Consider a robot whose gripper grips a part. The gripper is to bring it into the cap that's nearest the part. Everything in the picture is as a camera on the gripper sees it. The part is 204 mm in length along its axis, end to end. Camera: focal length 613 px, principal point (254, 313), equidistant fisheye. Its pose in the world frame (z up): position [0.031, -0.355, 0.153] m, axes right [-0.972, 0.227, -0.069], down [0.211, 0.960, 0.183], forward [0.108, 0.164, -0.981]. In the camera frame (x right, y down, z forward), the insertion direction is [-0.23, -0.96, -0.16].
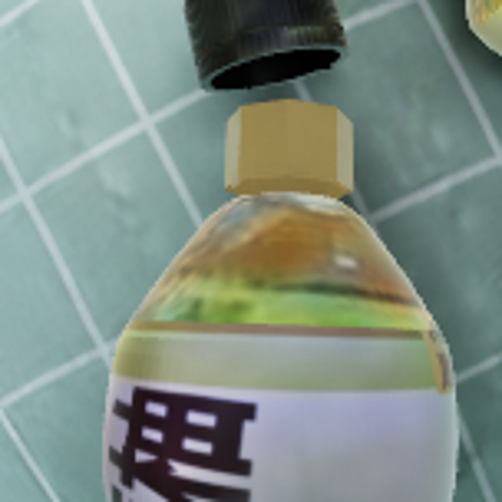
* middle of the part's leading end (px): (289, 121)
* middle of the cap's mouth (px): (275, 69)
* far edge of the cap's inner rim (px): (278, 82)
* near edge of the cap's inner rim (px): (271, 54)
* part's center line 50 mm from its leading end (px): (283, 370)
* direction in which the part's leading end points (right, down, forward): [0.03, -1.00, 0.03]
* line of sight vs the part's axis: 70.4 degrees
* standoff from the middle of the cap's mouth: 11 mm
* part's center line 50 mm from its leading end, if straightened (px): (342, 357)
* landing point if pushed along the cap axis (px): (277, 72)
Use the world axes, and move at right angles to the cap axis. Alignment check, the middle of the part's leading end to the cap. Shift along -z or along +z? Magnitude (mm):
Hard to tell from this view: somewhere between 8 mm -z and 6 mm +z. I'd look again from closer, or from another side.
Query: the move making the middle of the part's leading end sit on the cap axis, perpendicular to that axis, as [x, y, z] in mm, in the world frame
[0.4, 0.0, 2.7]
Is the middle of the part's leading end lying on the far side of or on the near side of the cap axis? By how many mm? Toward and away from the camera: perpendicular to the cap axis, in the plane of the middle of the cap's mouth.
Can't tell exactly from this view: somewhere between 5 mm to the near side and 9 mm to the far side. A closer look or another angle would help.
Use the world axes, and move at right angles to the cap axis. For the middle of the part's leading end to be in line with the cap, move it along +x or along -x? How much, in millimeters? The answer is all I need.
0 mm
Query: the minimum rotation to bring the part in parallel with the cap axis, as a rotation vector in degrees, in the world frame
[-12, 0, 14]
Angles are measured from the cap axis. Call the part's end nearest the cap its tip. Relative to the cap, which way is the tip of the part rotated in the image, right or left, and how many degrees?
Right, 13.6 degrees
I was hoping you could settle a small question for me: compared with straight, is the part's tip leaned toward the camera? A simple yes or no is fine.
No
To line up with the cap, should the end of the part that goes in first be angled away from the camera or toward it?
toward
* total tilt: 18.3 degrees
